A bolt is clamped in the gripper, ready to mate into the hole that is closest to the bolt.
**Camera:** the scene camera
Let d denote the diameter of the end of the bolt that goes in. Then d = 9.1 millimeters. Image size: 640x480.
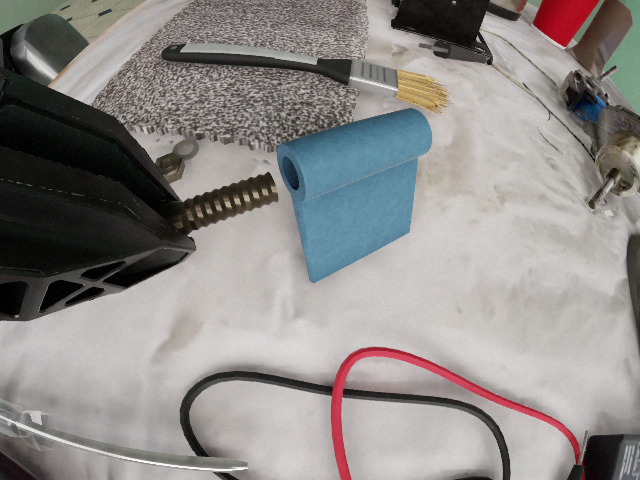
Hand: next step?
Tilt the bolt's tail end 4 deg down in the image and 3 deg toward the camera, pivoting on its leading end. Move the bolt 2 mm up in the image and 5 mm away from the camera. Then slide it straight in.

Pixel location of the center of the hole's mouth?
[290, 173]

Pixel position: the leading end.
[272, 187]

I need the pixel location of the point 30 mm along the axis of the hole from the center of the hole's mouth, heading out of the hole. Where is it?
[187, 215]

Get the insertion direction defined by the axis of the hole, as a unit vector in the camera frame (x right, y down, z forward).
[0.85, -0.40, 0.34]

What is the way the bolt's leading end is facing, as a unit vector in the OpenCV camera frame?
[0.89, -0.34, 0.30]

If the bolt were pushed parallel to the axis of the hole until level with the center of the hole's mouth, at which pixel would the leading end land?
[297, 177]

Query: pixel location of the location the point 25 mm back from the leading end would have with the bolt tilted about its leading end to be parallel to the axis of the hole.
[180, 225]
